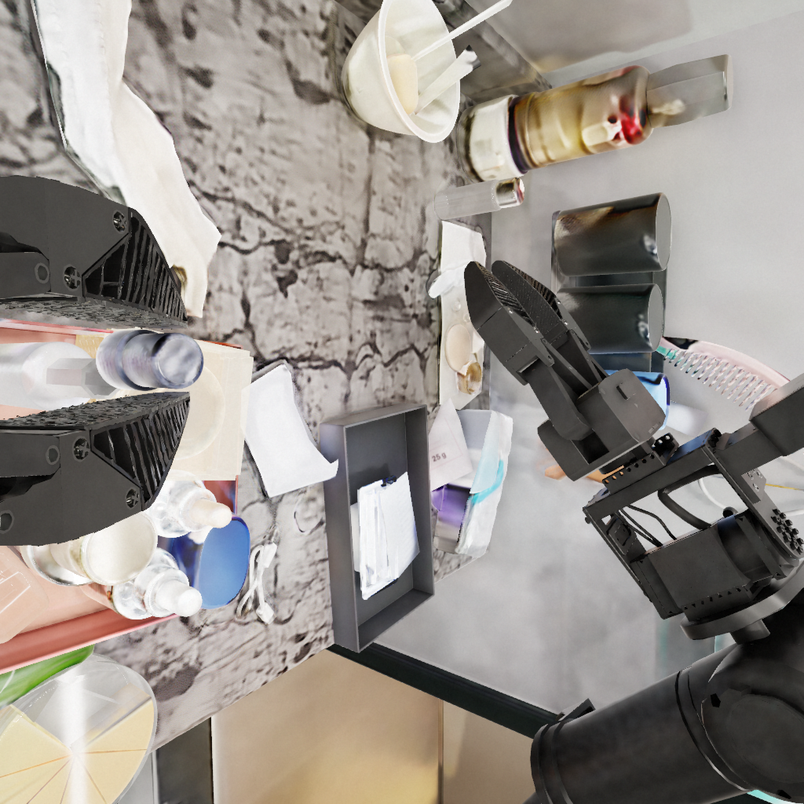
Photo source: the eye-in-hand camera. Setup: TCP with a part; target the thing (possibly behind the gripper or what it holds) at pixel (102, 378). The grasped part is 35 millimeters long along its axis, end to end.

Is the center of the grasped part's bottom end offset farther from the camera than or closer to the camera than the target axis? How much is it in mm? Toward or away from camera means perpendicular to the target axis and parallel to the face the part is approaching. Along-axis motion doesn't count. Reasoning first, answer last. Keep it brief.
Leading end at (126, 360), target at (102, 378)
Gap along the axis ≈ 21.7 mm
Pushed straight on, it lands at (97, 359)
Its miss has a component of 5.0 px closer to the camera
Scale that way ≈ 2.72 px/mm
Offset = 5.0 / 2.72 = 1.8 mm
=> closer, 1.8 mm
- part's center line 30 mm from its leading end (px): (172, 360)
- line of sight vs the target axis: 25°
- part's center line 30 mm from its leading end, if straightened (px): (173, 360)
